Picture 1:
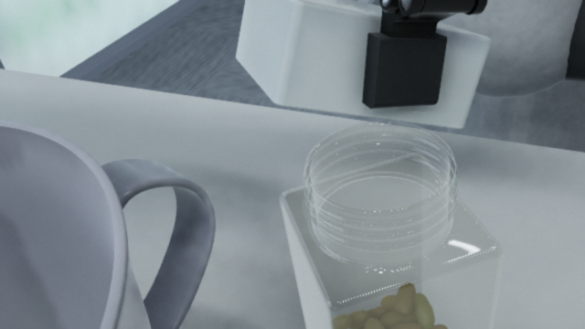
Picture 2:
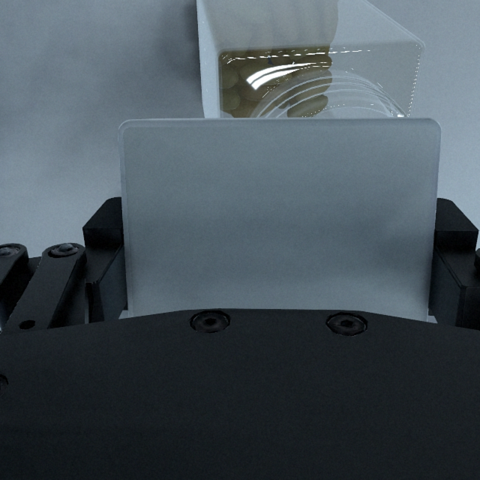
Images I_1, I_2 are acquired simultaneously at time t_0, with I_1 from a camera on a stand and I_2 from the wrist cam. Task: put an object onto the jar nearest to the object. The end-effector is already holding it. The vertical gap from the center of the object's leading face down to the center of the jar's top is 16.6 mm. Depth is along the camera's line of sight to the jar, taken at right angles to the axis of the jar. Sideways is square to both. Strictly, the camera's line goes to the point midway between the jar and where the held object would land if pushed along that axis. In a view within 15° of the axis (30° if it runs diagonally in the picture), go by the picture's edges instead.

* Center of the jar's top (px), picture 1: [378, 161]
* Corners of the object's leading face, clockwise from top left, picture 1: [234, 57], [382, 80], [466, 130], [275, 105]

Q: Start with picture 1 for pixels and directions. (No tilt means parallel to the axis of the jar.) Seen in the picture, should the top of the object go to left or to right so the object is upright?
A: left

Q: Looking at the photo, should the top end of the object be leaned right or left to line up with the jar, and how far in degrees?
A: Left, 18°
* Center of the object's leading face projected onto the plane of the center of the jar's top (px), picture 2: [264, 205]

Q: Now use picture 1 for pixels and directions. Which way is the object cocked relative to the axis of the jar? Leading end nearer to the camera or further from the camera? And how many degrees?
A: Nearer, 19°

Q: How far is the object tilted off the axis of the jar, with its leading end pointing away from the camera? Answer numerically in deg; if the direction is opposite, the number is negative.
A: -19

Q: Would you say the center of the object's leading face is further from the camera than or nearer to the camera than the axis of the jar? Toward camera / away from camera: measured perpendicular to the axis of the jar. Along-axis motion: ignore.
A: Further

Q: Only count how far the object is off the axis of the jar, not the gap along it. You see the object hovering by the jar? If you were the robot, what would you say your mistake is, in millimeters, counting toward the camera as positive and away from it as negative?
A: -16.6 mm
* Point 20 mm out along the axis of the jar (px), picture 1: [374, 106]
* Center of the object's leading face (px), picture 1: [339, 90]
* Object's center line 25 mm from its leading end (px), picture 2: [275, 275]
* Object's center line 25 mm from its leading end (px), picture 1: [359, 9]
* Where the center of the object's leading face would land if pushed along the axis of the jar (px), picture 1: [343, 133]
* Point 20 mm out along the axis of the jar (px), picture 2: [362, 231]
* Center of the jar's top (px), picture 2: [338, 186]

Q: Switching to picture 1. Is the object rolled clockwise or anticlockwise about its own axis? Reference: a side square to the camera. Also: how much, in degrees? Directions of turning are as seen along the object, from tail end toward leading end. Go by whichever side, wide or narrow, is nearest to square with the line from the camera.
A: Anticlockwise, 24°
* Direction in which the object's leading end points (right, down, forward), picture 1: [-0.20, 0.92, 0.34]
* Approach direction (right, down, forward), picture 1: [0.14, 0.79, 0.60]
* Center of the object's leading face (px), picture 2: [276, 243]
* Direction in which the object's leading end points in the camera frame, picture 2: [0.07, -0.23, 0.97]

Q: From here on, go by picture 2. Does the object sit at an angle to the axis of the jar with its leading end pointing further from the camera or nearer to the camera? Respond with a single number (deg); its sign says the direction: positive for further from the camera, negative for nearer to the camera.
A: 26

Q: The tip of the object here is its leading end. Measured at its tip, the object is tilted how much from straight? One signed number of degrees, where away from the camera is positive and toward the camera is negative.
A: +26°
